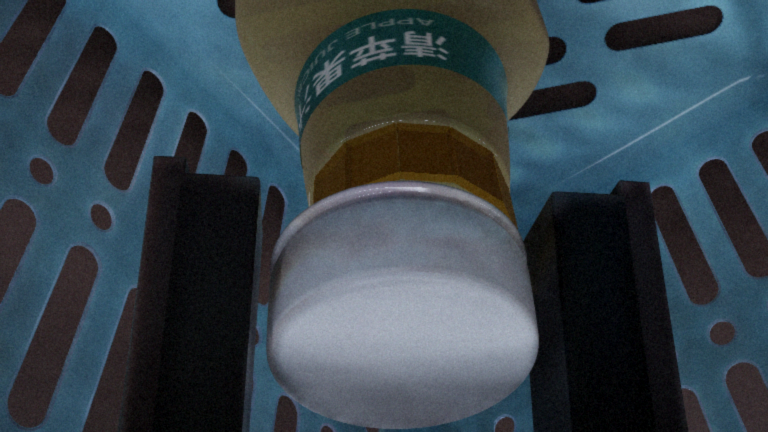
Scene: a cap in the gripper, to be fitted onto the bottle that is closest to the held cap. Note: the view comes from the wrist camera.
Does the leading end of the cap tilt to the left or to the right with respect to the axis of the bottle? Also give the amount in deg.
0.8° right
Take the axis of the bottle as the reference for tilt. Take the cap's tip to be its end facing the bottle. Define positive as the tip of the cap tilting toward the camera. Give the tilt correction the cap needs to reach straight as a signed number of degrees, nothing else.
-5.8
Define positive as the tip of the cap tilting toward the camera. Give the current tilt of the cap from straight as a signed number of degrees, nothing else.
5.8
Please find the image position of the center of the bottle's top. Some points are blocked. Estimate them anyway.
x=413, y=254
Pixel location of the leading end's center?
x=398, y=269
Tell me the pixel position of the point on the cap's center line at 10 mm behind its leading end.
x=401, y=322
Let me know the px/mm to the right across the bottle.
6.4
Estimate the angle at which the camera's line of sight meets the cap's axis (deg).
50.0
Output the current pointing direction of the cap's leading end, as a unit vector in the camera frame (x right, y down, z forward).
[-0.03, -0.72, 0.69]
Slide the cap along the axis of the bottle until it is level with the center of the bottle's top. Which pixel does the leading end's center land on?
x=397, y=255
